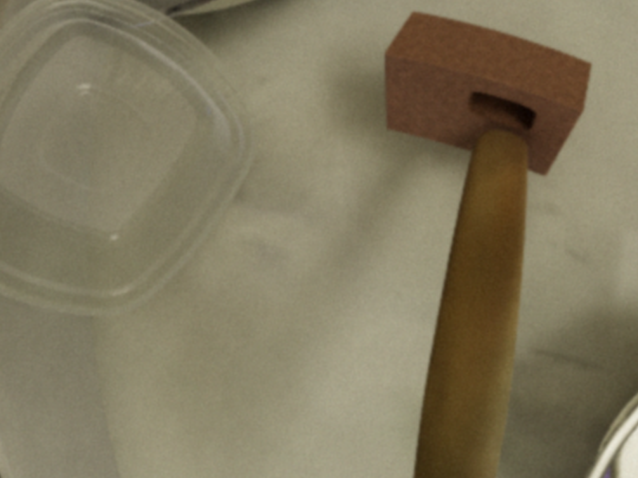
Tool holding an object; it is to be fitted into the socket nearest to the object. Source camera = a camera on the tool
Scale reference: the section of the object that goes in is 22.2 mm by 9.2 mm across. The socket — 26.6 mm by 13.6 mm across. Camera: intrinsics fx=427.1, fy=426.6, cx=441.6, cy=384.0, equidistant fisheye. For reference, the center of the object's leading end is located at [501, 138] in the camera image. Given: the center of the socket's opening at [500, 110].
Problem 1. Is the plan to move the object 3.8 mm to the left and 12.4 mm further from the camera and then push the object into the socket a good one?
No. That move goes the wrong way. Tilt the object's back end 7° to the left and 9° further from the camera, pivoting on its leading end. Twist it 8° clockwise, as seen from its back end. Move the object 3.8 mm to the left and 12.4 mm nearer to the camera. Then push it straight in.
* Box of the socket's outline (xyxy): [466, 91, 536, 129]
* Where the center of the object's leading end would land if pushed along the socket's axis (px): [503, 132]
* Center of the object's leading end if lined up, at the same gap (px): [498, 116]
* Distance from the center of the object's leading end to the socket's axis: 12.9 mm
